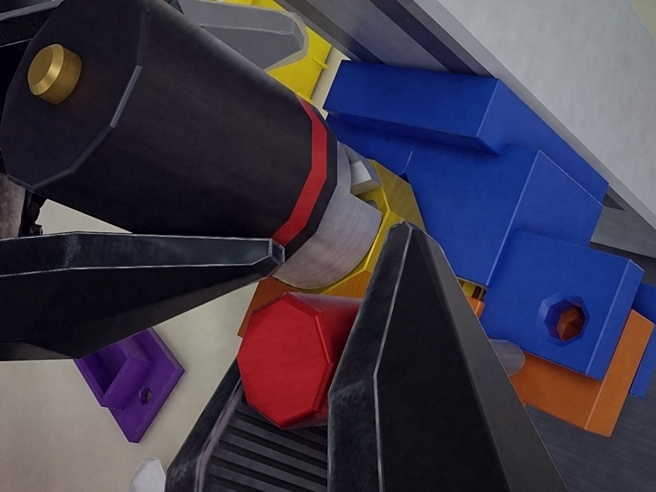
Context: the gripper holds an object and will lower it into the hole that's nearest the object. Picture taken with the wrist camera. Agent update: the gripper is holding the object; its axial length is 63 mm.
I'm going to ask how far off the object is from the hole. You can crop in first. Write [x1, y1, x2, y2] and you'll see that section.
[400, 230, 640, 470]
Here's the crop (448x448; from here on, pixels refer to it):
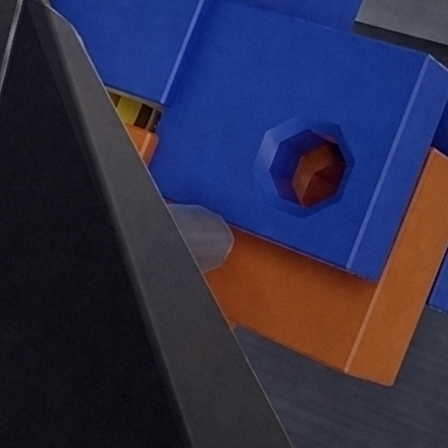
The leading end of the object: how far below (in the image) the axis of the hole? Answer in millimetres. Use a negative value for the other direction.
9.8
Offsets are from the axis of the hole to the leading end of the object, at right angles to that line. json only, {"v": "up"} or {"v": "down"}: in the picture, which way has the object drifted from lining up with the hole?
{"v": "down"}
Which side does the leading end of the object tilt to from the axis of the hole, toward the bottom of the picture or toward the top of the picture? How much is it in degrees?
Up, 10°
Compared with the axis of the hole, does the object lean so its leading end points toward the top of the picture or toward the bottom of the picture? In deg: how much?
Up, 10°
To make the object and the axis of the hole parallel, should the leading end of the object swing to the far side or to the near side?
Near side
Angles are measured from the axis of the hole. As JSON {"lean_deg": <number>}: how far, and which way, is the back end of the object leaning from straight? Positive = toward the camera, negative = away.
{"lean_deg": 4}
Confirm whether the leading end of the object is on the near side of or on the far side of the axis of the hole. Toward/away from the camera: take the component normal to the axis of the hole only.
Far side
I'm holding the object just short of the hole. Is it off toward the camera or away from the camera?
It's off away from the camera.
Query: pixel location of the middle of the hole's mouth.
[302, 165]
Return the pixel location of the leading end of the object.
[222, 239]
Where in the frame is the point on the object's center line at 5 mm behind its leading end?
[198, 240]
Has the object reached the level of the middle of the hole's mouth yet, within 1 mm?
No
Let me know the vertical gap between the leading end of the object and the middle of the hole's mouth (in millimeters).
6.1 mm
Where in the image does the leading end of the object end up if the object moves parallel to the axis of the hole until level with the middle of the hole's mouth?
[249, 250]
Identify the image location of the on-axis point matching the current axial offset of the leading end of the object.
[277, 151]
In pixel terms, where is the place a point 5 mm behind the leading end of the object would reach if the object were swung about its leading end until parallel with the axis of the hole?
[198, 230]
